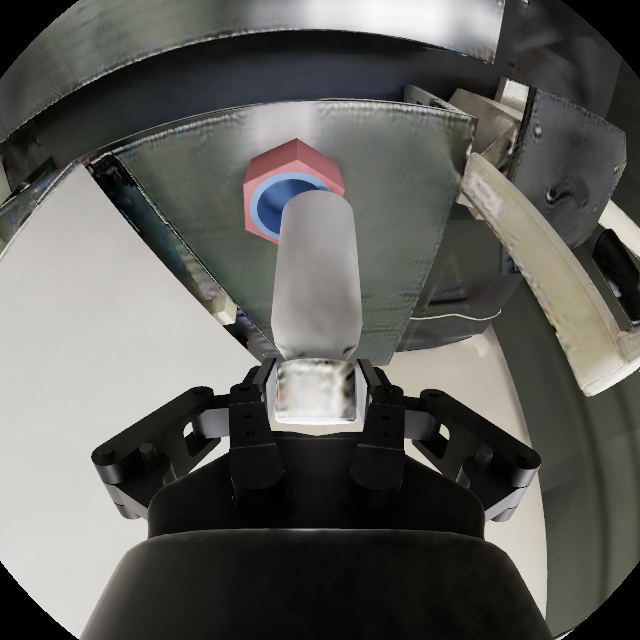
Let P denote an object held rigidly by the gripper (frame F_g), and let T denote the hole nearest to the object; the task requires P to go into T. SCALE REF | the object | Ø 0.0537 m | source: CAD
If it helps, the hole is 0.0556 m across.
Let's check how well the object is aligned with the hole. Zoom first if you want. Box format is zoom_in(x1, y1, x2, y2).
zoom_in(160, 130, 520, 490)
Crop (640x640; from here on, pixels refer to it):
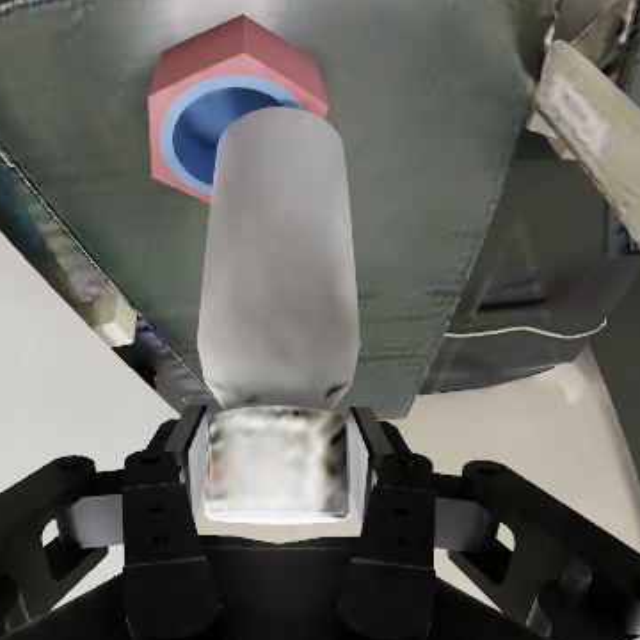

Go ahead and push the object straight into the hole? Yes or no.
No. Tilt the object's back end 4.4 deg to the right and 9.0 deg nearer to the camera, pivoting on its leading end. Move the object 19 mm to the left. Then push it straight in.

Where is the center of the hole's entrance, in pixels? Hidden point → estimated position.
[235, 141]

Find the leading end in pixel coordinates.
[280, 150]

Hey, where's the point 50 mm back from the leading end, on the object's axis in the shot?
[279, 244]

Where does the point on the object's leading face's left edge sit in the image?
[220, 151]

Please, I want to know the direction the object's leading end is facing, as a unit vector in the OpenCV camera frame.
[0.00, -0.91, 0.41]

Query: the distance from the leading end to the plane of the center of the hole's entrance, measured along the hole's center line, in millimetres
8 mm

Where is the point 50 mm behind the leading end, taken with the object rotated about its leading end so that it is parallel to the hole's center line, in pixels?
[290, 230]

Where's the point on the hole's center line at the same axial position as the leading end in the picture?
[235, 152]

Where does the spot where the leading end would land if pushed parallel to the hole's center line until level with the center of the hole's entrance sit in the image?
[279, 139]
